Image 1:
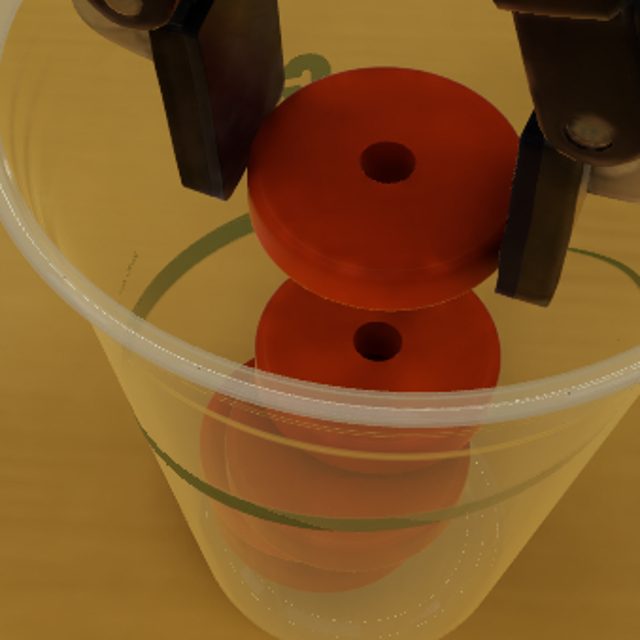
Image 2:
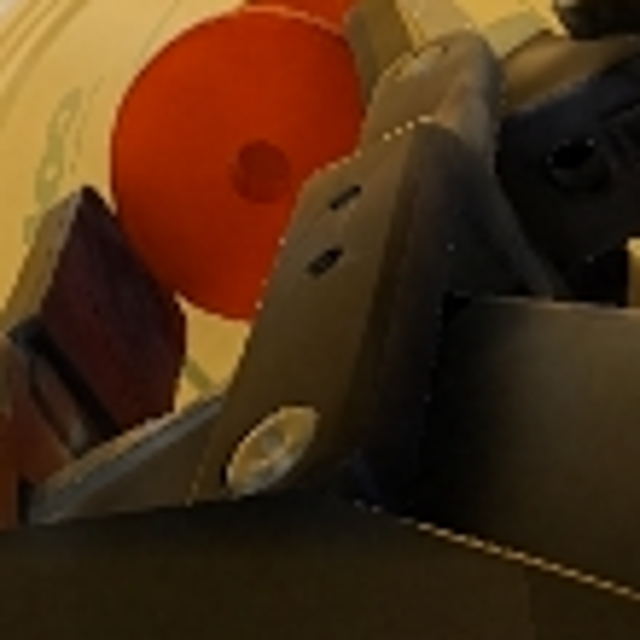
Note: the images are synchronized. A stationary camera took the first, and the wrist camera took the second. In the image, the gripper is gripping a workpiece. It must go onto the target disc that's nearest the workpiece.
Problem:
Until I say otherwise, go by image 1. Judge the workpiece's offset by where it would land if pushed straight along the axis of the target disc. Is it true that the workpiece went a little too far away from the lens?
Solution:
Yes
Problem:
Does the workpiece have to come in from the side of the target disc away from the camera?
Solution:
Yes
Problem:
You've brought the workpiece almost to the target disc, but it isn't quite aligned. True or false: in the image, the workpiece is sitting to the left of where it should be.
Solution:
True
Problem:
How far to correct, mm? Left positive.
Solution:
-1.1 mm
